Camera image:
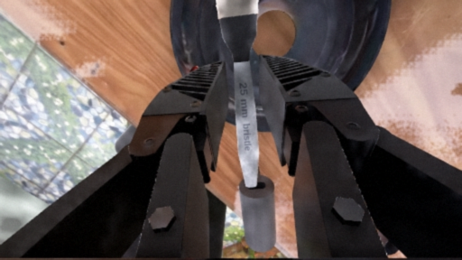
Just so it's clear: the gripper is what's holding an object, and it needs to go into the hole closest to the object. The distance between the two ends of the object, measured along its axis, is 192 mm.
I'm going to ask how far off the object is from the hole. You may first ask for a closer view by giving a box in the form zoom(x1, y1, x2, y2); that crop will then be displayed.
zoom(190, 120, 290, 220)
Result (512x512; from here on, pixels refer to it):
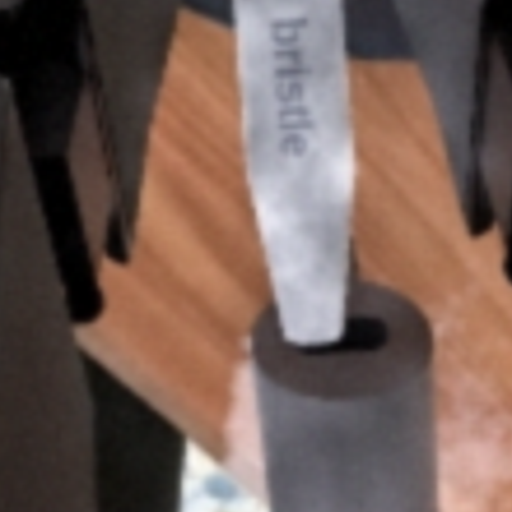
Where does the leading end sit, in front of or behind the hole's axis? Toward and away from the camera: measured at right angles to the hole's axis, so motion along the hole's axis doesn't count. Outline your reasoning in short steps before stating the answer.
Leading end at (312, 329), hole at (339, 334)
Gap along the axis ≈ 7.3 mm
Pushed straight in, it lands at (316, 366)
Its miss has a component of 30.2 px toward the viewer
Scale that way ≈ 4.22 px/mm
Offset = 30.2 / 4.22 = 7.2 mm
Answer: in front
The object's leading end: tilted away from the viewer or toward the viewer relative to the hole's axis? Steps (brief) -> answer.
If it were straight, the object would be seen about 50° from end-on
It's seen about 48° from end-on
Its rear end leans 50 - 48 = 2° toward the viewer, so its leading end points away from the viewer
Answer: away
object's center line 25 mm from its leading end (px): (302, 197)
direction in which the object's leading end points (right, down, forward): [0.11, 0.90, 0.43]
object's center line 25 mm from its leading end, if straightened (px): (300, 194)
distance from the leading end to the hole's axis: 8.3 mm
